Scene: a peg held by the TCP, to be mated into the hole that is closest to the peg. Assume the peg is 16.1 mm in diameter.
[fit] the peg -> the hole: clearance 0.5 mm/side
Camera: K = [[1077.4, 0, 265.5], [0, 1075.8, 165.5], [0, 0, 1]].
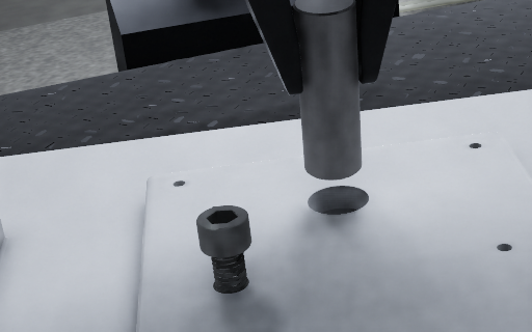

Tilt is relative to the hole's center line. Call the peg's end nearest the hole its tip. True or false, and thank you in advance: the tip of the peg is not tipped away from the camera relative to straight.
False
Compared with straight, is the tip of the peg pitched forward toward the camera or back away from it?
The tip is pitched back away from the camera.
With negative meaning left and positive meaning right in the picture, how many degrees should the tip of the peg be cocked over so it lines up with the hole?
2°
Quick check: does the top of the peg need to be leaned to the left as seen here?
Yes.
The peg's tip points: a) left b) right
a
